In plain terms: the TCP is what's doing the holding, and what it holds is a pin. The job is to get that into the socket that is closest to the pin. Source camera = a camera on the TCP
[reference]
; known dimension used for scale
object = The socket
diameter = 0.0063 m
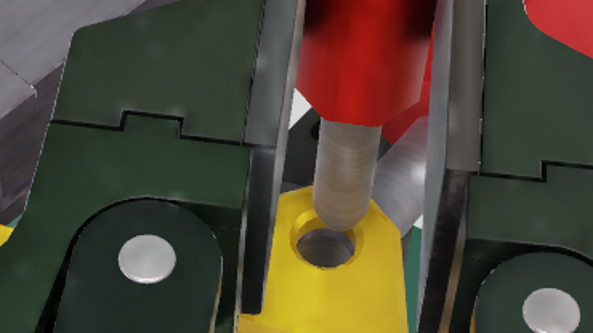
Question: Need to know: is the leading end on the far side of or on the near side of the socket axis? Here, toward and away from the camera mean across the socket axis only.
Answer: Far side
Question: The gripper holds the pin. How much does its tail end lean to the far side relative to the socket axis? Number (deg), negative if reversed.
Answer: -4
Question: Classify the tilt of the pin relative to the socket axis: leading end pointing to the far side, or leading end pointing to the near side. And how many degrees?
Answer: 4° to the far side
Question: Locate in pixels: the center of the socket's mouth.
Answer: [326, 239]
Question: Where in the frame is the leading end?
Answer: [339, 213]
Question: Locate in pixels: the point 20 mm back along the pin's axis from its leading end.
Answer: [353, 108]
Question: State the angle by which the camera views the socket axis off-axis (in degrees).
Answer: 34
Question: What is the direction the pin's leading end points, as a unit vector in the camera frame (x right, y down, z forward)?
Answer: [-0.05, 0.58, 0.81]
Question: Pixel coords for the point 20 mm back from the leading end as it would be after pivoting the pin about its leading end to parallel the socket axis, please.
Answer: [354, 96]
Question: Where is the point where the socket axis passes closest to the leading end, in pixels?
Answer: [328, 227]
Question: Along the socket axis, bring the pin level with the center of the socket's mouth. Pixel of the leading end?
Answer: [337, 225]
